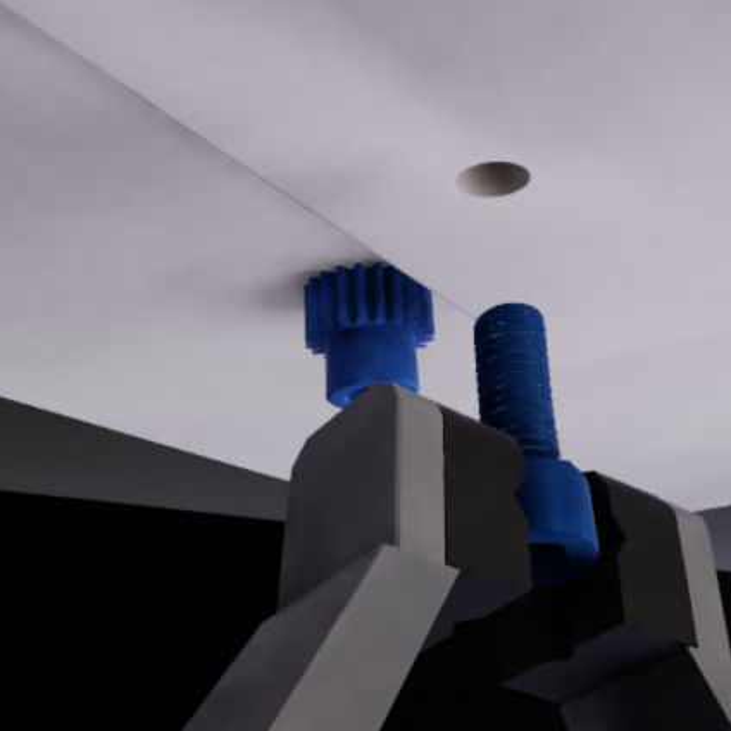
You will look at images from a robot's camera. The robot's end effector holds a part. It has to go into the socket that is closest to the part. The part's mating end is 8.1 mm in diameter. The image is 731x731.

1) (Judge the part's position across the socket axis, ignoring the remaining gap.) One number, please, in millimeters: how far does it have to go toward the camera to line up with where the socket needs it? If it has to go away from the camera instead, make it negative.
-6.7 mm
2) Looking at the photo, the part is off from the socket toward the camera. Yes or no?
Yes
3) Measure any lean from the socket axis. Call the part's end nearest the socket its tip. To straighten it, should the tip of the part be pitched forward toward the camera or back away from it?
The tip should be pitched forward toward the camera.
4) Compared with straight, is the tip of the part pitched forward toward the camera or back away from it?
The tip is pitched back away from the camera.
